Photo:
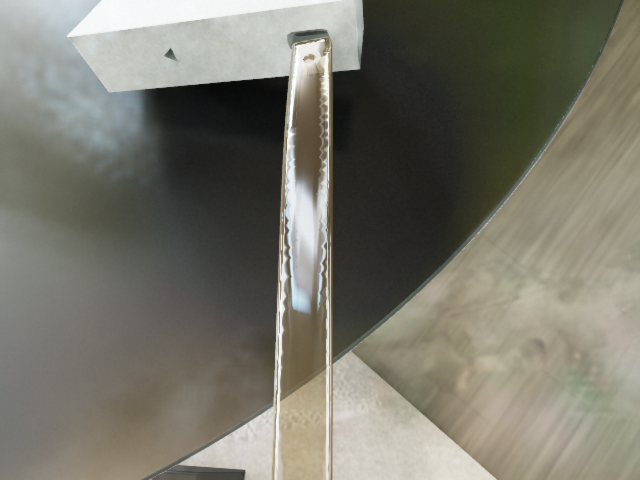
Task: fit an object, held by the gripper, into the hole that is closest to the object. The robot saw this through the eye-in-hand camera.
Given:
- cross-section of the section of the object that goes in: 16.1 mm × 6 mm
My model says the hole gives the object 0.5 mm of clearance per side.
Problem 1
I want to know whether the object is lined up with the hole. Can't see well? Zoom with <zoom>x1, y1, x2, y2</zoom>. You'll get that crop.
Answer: <zoom>200, 0, 360, 160</zoom>
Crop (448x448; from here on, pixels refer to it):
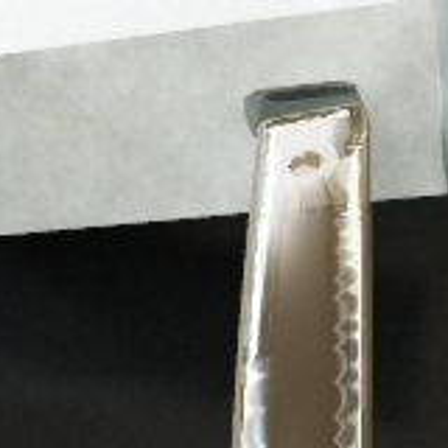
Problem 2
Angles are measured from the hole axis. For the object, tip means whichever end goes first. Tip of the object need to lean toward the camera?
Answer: No
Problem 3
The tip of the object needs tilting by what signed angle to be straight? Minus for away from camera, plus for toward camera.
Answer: -2°
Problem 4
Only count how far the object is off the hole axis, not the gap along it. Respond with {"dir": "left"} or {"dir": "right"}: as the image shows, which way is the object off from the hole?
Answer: {"dir": "right"}
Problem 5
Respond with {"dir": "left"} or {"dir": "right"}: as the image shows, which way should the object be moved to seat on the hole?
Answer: {"dir": "left"}
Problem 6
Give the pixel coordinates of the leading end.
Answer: (313, 123)
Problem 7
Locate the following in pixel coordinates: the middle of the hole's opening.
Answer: (303, 111)
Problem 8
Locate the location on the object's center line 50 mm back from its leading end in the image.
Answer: (306, 385)
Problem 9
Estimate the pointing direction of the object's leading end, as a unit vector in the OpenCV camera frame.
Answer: [0.01, -0.88, 0.47]
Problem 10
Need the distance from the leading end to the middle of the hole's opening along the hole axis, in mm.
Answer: 1.9 mm
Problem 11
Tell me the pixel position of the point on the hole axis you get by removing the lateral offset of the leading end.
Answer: (301, 118)
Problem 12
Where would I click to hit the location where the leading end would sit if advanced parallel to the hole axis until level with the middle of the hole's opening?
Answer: (315, 116)
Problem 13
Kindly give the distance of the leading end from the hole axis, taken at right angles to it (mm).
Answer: 1.8 mm
